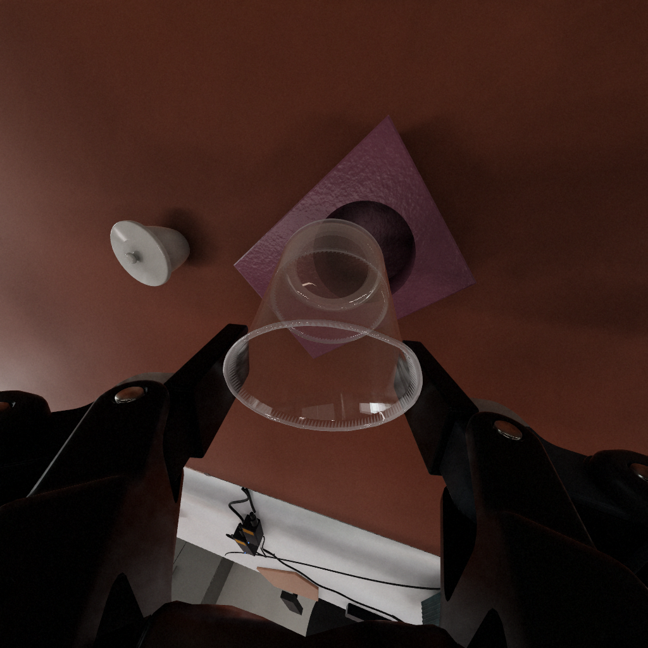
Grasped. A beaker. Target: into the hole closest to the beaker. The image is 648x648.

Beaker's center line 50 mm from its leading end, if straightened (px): (298, 313)
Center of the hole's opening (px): (361, 257)
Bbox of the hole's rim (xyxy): [313, 200, 415, 303]
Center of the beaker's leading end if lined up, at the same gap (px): (359, 262)
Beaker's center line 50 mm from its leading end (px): (325, 339)

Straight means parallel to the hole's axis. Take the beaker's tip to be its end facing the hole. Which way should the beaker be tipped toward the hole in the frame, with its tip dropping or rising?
dropping

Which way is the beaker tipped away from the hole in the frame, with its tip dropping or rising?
rising
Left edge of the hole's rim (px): (312, 253)
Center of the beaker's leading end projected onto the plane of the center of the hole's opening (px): (335, 264)

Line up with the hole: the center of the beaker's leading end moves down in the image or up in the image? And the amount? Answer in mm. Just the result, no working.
Up, 4.5 mm
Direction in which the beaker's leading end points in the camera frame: [0.07, -0.69, 0.72]
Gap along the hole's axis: 8.0 mm
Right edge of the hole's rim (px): (414, 261)
